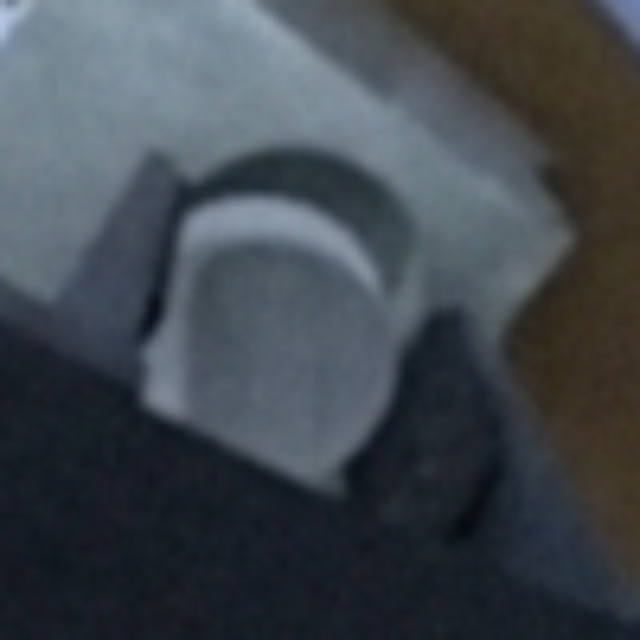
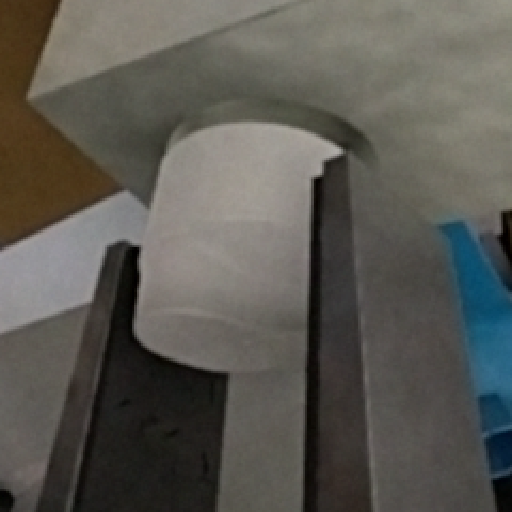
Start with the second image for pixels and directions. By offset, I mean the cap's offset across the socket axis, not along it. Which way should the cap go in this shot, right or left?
It should go right.
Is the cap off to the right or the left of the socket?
It's off to the left.
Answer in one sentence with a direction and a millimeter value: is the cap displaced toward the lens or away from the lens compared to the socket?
It is displaced 5.1 mm toward the lens.
